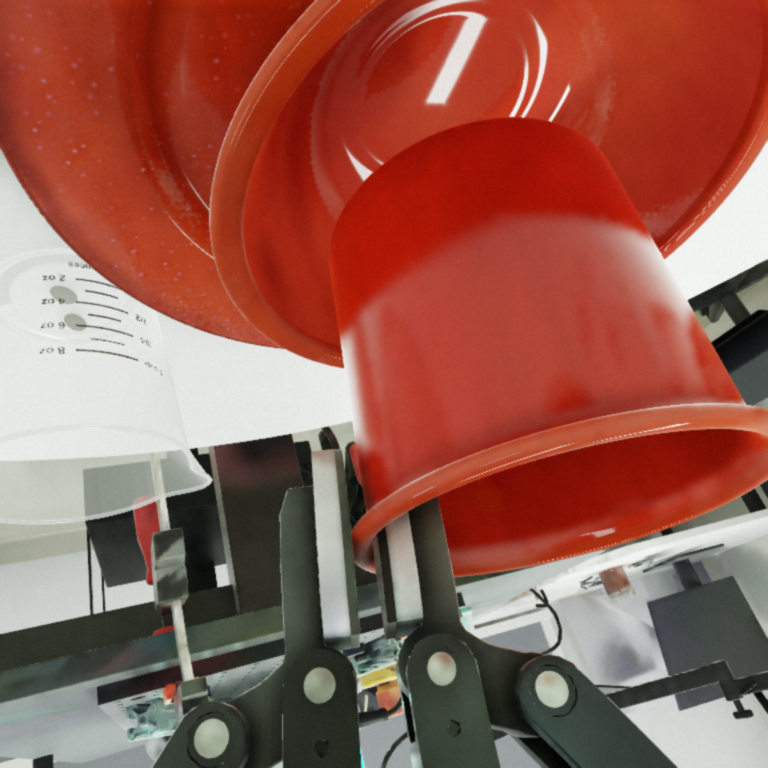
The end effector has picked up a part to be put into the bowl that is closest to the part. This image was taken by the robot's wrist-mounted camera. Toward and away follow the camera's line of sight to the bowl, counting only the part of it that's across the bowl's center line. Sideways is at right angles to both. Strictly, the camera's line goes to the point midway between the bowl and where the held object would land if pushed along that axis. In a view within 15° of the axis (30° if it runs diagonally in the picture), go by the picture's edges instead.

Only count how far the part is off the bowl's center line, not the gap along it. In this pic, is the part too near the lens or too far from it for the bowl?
Too near
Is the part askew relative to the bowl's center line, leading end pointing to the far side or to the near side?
Far side
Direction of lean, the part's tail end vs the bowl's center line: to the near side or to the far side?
Near side
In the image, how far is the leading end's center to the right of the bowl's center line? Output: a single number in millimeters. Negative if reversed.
-10
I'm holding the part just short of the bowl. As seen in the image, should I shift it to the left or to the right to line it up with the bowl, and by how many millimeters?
To the right, 10 mm
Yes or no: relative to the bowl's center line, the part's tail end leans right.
No
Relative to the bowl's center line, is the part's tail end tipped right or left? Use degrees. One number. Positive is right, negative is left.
-4.7
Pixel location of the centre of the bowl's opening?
(500, 219)
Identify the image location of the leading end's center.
(469, 240)
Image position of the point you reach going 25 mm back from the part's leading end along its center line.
(492, 310)
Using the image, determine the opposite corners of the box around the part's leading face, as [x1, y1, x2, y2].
[329, 112, 610, 324]
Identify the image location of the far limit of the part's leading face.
(505, 308)
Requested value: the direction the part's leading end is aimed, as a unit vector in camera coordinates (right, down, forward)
[-0.17, -0.85, 0.49]
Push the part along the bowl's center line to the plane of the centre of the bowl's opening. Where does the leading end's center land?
(460, 221)
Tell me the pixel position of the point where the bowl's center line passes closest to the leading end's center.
(509, 237)
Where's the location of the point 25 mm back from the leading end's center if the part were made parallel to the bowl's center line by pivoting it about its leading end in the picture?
(501, 310)
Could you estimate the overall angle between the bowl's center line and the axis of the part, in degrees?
6.0
